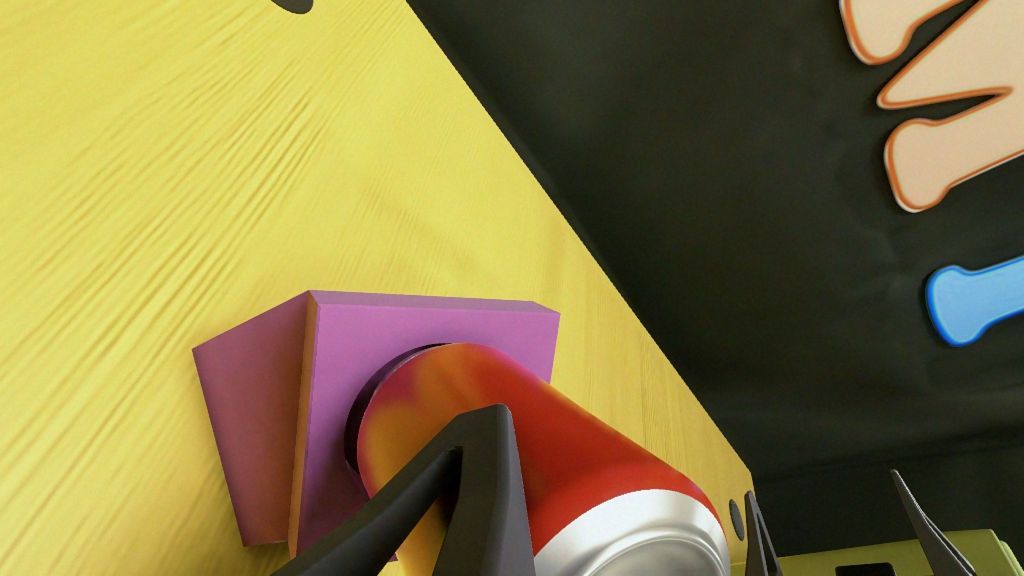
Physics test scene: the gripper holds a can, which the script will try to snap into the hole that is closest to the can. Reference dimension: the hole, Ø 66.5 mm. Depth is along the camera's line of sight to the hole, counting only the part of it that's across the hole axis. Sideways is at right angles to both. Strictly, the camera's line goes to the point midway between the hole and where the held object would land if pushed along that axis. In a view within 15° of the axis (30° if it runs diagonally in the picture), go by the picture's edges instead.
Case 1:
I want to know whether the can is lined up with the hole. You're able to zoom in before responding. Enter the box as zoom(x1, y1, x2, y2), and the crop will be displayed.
zoom(200, 116, 660, 576)
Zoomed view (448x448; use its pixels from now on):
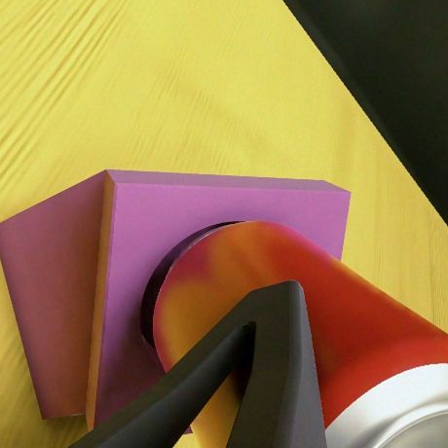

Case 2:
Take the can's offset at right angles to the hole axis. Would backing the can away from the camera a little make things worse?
No

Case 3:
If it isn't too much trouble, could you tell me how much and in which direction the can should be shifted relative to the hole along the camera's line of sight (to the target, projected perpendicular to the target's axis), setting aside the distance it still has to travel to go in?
5 mm away from the camera

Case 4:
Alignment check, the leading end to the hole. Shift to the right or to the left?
Left

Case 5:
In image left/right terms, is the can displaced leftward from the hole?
No
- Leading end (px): (232, 291)
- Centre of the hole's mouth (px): (229, 304)
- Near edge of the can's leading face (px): (191, 240)
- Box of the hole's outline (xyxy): [140, 221, 306, 385]
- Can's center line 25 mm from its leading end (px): (256, 320)
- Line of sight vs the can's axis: 30 deg
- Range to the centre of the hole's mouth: 21.6 cm
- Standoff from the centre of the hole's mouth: 2 mm
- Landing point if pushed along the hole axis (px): (230, 288)
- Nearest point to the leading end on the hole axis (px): (231, 307)
